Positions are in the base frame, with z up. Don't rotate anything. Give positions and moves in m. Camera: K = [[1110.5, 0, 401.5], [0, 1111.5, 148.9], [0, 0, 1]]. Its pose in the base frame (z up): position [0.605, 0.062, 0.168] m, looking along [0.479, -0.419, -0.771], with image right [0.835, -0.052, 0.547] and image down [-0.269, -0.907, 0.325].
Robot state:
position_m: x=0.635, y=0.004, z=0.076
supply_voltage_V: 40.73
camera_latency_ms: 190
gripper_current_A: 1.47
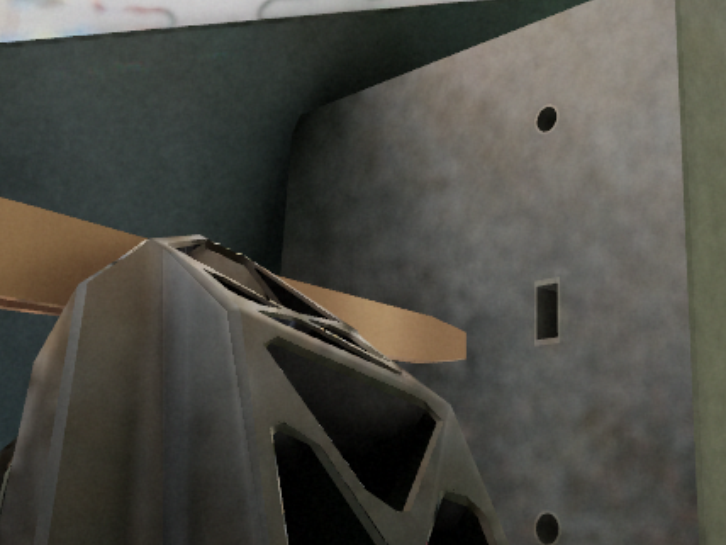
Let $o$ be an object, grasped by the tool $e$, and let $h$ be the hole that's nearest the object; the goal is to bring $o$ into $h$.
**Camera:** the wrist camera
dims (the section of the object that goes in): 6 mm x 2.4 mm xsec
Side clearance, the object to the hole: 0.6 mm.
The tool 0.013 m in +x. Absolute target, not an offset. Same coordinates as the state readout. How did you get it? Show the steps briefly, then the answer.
Now at x=0.635, y=0.004, z=0.076
Move by x=0.013, y=0.000, z=0.000
x: 0.635 + 0.013 = 0.648
y: 0.004 + 0.000 = 0.004
z: 0.076 + 0.000 = 0.076
So: x=0.648, y=0.004, z=0.076

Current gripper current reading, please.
1.47 A
